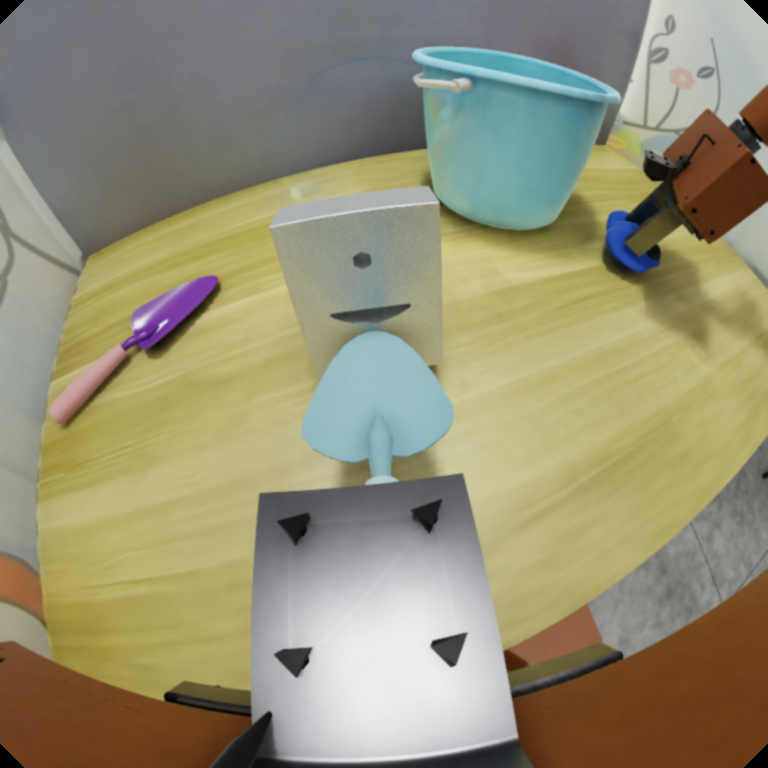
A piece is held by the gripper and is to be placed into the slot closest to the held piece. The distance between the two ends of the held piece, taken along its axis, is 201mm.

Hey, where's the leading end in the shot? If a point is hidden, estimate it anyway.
[371, 332]
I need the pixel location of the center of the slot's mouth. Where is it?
[371, 316]
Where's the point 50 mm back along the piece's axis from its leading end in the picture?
[376, 393]
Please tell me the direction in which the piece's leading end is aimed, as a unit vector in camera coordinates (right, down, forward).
[-0.07, -0.73, 0.68]
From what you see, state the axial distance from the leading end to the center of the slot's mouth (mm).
0.3 mm
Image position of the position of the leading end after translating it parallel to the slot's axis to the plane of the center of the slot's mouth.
[371, 332]
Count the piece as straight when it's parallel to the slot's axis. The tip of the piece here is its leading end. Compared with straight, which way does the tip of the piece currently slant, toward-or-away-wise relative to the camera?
Toward the camera
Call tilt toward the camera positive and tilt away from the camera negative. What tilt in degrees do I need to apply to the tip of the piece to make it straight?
-2°
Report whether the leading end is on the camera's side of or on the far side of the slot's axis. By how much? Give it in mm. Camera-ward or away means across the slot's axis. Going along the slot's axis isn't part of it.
Far side, 12.1 mm
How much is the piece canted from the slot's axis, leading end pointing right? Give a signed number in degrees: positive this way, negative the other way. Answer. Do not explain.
-1
